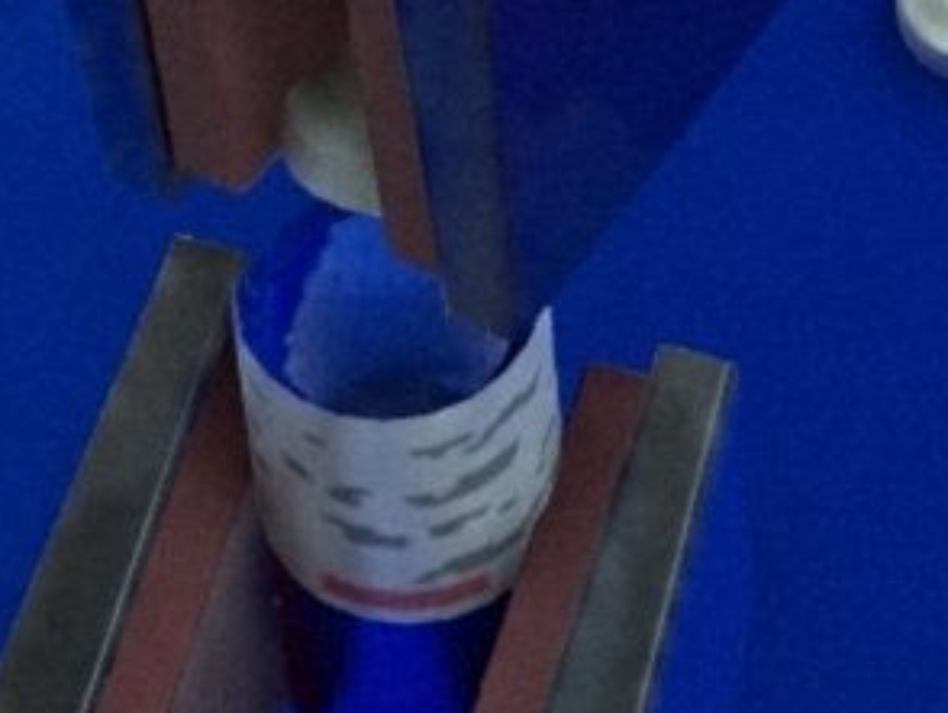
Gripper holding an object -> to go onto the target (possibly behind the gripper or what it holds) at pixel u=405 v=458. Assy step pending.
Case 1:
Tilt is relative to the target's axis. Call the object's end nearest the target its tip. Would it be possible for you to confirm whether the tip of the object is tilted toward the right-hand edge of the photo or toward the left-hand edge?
It is tilted toward the left-hand edge.
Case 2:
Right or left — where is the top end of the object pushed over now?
It is pushed over to the right.
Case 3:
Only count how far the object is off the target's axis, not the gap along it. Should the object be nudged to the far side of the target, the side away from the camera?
Yes
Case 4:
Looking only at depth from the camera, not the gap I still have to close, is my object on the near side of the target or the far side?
It's on the near side.
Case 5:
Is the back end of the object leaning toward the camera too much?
No
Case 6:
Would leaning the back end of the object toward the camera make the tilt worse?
No
